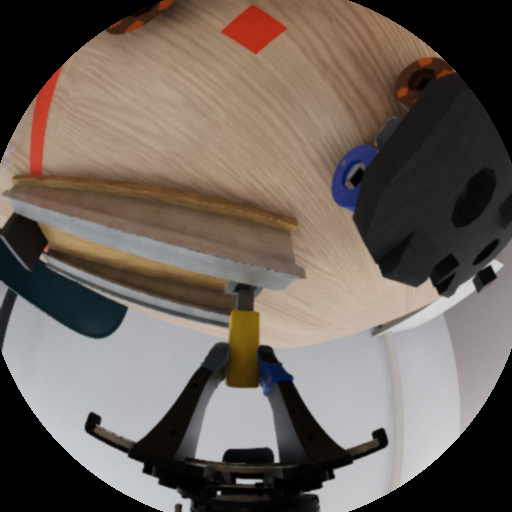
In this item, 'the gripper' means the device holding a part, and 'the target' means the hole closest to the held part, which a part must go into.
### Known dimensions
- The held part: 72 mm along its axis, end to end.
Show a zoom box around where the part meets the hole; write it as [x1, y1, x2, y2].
[210, 260, 310, 360]
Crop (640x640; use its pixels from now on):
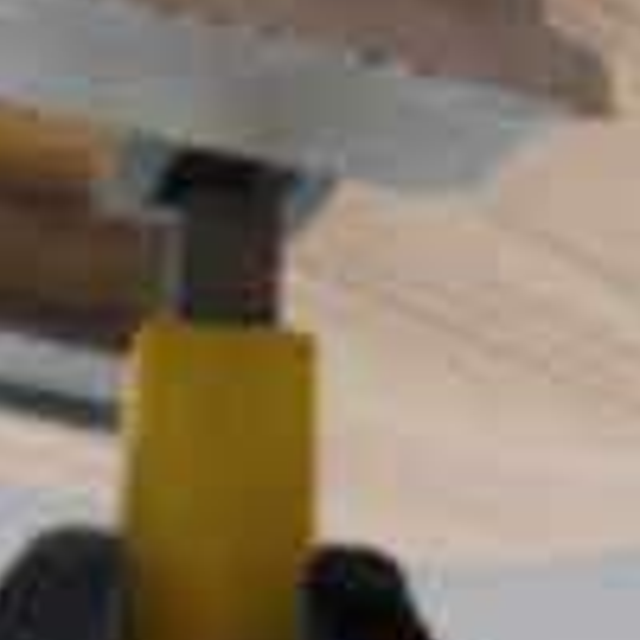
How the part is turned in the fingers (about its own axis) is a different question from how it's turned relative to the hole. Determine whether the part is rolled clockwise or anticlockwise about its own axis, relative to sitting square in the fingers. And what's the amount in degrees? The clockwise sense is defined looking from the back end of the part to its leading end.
Can't tell exactly from this view: somewhere between 22.0 degrees clockwise and 10.0 degrees anticlockwise. A closer look or another angle would help.
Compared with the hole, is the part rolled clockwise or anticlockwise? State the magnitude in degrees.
Hard to tell from this view: somewhere between 2.0 degrees anticlockwise and 33.0 degrees anticlockwise. I'd look again from closer, or from another side.
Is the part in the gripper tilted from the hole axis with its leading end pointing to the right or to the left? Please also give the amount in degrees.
Right, 1.2 degrees
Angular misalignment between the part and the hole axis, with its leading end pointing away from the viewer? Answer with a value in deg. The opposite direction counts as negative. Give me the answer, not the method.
0.1
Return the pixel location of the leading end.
[225, 208]
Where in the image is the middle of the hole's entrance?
[222, 185]
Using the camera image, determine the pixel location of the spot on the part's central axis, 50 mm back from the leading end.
[206, 617]
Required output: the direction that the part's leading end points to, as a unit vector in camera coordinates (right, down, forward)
[0.02, -0.79, 0.61]
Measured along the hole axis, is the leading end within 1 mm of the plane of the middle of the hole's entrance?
No
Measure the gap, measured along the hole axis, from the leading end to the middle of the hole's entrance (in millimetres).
3.1 mm
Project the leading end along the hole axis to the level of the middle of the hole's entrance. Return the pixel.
[226, 186]
